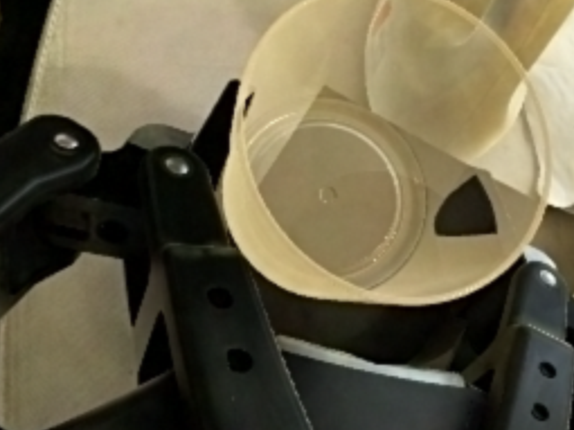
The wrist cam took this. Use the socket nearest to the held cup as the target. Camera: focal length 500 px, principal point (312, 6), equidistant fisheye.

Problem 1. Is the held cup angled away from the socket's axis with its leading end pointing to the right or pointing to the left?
right
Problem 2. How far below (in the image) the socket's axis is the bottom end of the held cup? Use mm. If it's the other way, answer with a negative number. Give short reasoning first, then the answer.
Leading end at (326, 196), socket at (391, 264)
Gap along the axis ≈ 8.3 mm
Pushed straight in, it lands at (318, 207)
Its miss has a component of 51.3 px toward the top of the picture
Scale that way ≈ 3.03 px/mm
Offset = 51.3 / 3.03 = 16.9 mm
Final answer: -16.9
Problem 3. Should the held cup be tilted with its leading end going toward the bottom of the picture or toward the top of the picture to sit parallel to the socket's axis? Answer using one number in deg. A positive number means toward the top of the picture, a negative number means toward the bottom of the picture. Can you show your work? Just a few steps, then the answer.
Leading end at (326, 196)
50 mm back along its center line: (394, 142)
If it were straight, that would be at (397, 96)
The difference has a component of 43.8 px toward the bottom of the picture
At about 4.01 px/mm, that's 43.8 / 4.01 = 10.9 mm
Its rear end leans asin(10.9 / 50) = 13° that way, so its leading end points toward the top of the picture
Final answer: -13
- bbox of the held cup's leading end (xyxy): [226, 105, 417, 294]
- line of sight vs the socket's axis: 30°
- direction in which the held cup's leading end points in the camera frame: [-0.25, 0.55, 0.80]
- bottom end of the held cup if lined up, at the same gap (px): (402, 255)
